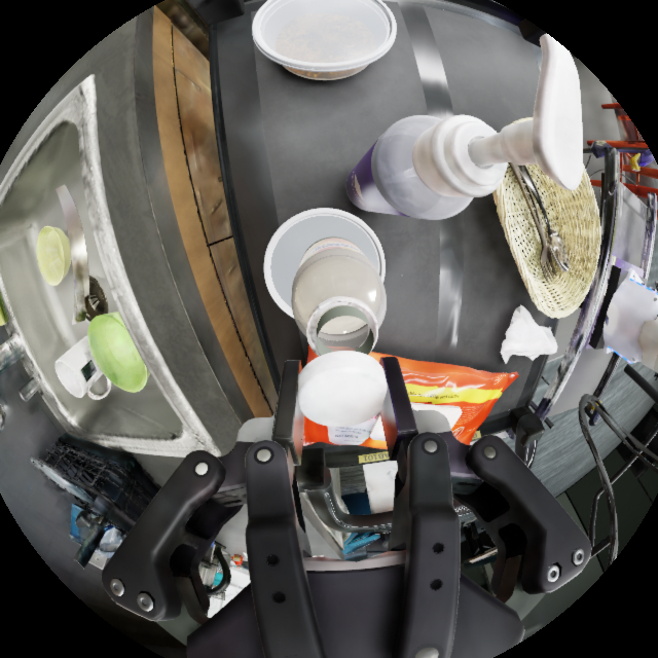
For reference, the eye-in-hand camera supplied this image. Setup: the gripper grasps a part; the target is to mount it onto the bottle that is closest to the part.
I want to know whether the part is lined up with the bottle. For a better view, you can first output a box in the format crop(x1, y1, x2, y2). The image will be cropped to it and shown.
crop(240, 290, 410, 460)
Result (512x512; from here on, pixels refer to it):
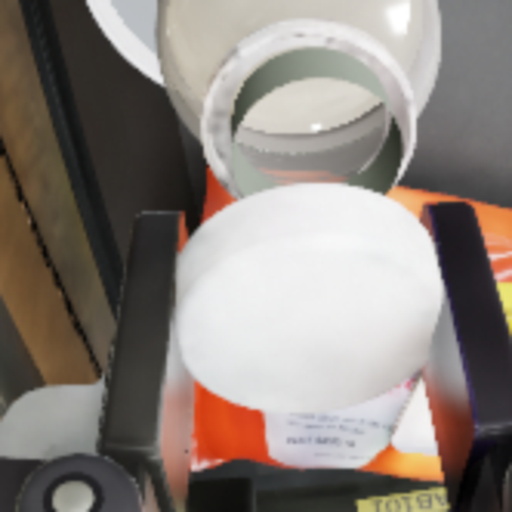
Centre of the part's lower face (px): [307, 284]
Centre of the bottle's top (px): [308, 135]
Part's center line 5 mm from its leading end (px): [311, 314]
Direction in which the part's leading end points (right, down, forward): [-0.06, -0.58, 0.81]
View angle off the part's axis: 49°
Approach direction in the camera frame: [-0.02, -0.46, 0.89]
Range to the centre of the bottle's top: 12.0 cm
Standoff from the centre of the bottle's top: 28.8 mm
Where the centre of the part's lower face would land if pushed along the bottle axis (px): [295, 170]
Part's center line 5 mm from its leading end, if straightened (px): [309, 310]
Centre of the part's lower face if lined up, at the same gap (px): [324, 245]
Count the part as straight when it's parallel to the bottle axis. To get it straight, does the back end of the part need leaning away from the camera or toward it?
Toward the camera
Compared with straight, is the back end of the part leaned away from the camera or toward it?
Away from the camera
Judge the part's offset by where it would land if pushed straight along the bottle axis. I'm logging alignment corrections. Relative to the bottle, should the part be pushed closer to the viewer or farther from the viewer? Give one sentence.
It should be pushed closer to the viewer.
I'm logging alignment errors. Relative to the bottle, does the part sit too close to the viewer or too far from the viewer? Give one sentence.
It sits too far from the viewer.
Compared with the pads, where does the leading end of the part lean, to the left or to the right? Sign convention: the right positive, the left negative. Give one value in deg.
-3
